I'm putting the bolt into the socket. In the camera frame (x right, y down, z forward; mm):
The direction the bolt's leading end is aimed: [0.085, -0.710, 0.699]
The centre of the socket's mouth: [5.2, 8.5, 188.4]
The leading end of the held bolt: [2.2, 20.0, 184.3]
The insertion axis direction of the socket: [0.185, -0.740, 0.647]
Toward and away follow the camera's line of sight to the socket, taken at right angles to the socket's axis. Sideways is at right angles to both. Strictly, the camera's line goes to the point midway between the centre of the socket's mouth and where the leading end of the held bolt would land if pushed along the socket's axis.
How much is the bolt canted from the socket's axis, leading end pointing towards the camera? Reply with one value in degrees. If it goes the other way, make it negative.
-4
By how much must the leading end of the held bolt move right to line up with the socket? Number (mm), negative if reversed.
0.4
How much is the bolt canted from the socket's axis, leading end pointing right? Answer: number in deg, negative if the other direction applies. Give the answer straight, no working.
-5
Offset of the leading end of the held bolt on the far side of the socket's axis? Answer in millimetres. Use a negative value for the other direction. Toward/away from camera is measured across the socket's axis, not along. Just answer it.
4.6
